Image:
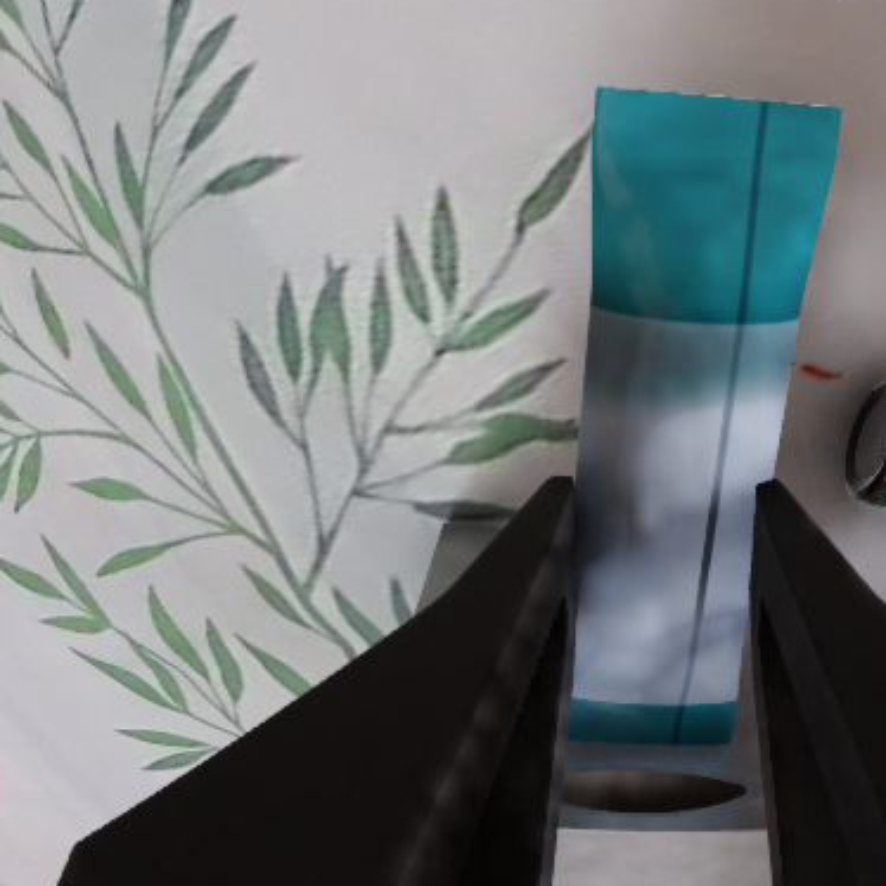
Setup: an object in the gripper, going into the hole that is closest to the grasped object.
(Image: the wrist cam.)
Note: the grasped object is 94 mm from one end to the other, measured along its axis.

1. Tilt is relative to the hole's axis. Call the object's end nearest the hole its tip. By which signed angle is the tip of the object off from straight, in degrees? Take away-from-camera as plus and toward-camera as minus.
+4°

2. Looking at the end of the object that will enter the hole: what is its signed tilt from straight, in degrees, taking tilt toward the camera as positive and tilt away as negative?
-4°

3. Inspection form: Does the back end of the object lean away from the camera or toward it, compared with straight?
The back end leans 4° toward the camera.

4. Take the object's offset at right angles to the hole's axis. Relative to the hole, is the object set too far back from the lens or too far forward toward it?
Too far back from the lens, 9.5 mm.

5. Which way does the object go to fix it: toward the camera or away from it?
Toward the camera, 9.5 mm.

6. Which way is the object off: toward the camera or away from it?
Away from the camera, 9.5 mm.
